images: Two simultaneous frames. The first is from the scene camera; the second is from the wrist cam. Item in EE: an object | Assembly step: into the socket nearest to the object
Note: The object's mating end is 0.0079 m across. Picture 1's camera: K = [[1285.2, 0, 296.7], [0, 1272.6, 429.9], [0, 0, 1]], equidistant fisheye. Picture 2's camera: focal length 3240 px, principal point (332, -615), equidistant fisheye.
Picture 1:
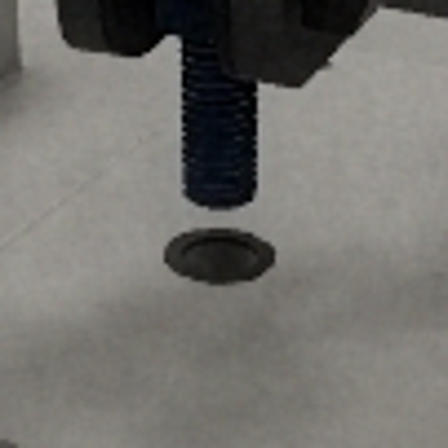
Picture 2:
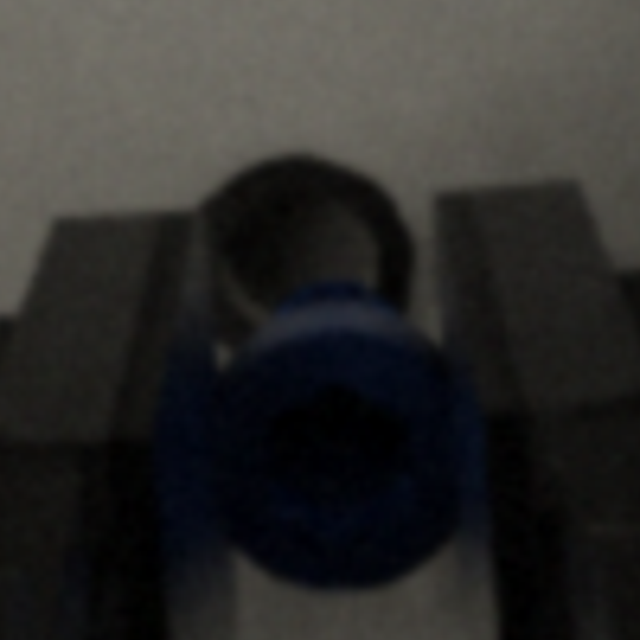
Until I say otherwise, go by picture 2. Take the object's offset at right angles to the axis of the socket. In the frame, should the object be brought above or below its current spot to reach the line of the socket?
Above
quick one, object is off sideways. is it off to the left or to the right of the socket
to the right
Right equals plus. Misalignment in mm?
2 mm
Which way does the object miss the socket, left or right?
right
